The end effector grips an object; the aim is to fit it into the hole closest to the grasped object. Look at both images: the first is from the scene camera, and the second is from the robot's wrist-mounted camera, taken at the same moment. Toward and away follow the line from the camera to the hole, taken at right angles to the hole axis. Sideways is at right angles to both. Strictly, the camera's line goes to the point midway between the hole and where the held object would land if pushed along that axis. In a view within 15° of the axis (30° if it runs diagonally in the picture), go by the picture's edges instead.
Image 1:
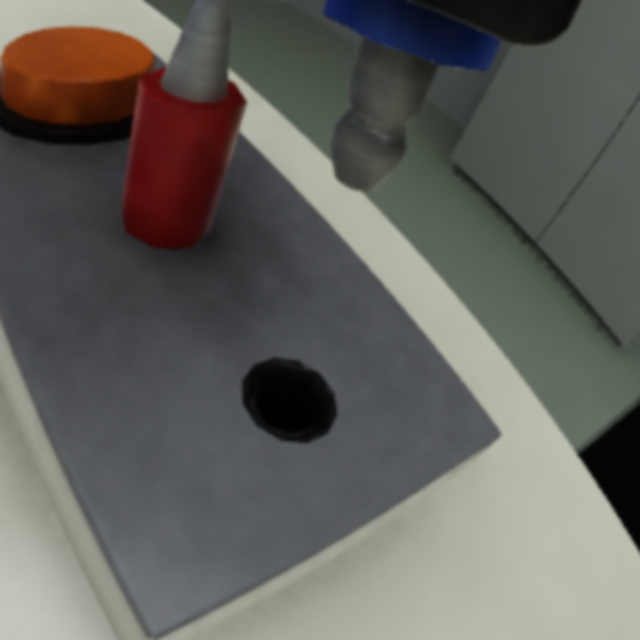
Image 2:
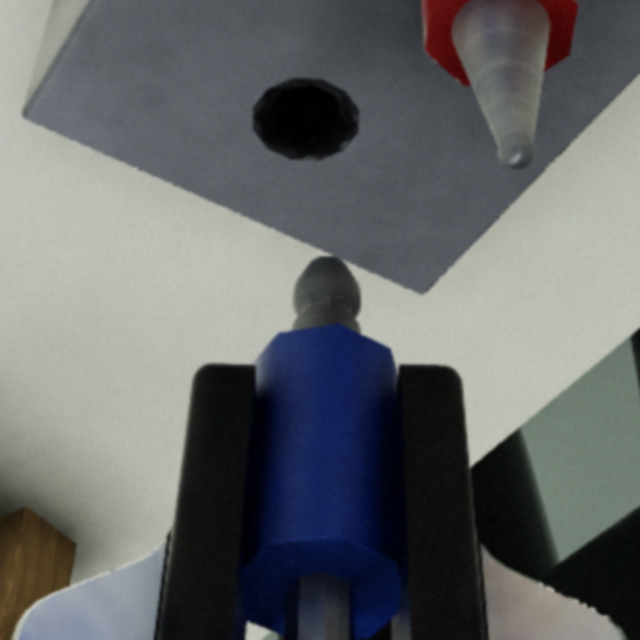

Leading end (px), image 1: [354, 180]
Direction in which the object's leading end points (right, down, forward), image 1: [-0.16, 0.57, 0.80]
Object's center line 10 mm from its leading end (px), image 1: [382, 103]
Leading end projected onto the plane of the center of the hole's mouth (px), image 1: [267, 364]
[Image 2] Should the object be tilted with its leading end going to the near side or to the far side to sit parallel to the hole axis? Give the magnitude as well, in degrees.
Near side, 4.6°
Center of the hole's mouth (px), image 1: [290, 398]
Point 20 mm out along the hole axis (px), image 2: [302, 217]
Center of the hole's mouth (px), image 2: [305, 120]
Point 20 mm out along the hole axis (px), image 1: [340, 310]
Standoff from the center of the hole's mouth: 35.0 mm
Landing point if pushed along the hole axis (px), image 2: [330, 89]
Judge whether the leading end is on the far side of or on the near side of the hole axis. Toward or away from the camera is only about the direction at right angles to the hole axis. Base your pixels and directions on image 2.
Near side
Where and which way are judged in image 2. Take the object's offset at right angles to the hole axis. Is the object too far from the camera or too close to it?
Too close to the camera, by 5.7 mm.
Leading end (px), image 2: [327, 269]
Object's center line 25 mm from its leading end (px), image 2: [324, 425]
